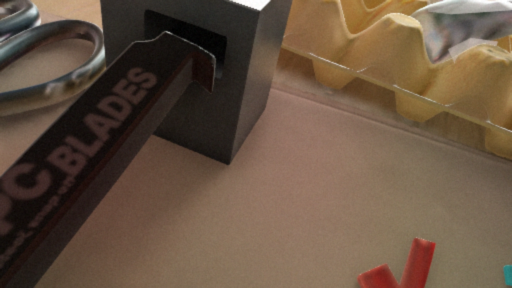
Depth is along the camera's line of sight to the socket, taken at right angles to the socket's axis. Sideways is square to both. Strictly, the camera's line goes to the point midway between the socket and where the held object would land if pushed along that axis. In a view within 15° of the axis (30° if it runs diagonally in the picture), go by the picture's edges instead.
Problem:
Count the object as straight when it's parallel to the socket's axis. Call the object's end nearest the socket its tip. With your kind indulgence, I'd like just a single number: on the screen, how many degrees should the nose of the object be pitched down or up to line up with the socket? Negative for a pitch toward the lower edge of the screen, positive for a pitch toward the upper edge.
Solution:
-7°
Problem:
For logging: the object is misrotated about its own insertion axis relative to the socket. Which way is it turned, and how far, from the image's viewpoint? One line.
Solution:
clockwise 2 degrees
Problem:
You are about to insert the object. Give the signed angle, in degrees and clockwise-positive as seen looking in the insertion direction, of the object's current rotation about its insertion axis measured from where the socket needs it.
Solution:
+2°
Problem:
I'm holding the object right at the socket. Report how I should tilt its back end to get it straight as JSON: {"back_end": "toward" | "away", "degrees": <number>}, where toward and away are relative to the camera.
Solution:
{"back_end": "toward", "degrees": 9}
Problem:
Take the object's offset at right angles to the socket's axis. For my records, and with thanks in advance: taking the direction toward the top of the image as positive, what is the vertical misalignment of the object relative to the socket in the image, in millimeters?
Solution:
-2 mm
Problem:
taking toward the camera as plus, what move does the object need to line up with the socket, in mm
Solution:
-2 mm
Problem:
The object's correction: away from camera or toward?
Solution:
Away from the camera.
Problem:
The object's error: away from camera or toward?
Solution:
Toward the camera.
